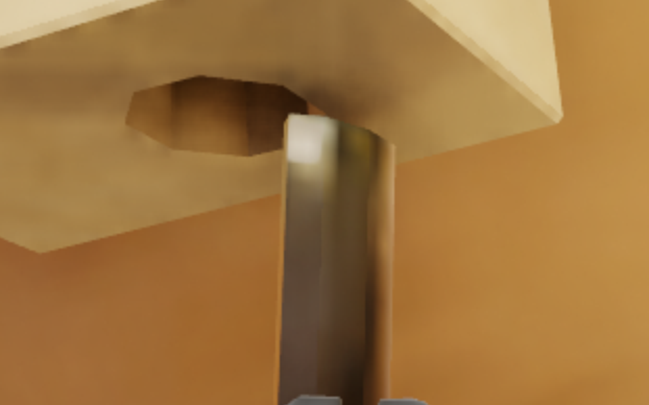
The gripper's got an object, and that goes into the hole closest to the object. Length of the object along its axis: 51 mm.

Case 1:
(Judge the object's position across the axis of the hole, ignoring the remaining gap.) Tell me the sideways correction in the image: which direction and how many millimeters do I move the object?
Left, 7.7 mm
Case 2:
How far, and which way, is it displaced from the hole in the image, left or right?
7.7 mm right
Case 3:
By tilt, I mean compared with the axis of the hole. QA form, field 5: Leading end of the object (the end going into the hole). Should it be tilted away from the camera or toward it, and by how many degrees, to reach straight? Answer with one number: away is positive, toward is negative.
7°
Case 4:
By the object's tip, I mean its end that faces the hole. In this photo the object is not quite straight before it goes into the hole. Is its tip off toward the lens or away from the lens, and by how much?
Toward the lens, 7°
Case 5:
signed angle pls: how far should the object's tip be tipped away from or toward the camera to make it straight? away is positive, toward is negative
+7°
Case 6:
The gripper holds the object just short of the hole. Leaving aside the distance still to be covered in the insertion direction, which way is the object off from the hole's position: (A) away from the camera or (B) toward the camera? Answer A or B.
B
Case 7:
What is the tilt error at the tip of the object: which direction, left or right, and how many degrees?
Right, 5°
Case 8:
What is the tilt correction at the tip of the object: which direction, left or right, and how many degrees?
Left, 5°
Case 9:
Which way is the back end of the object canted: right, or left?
It's canted left.
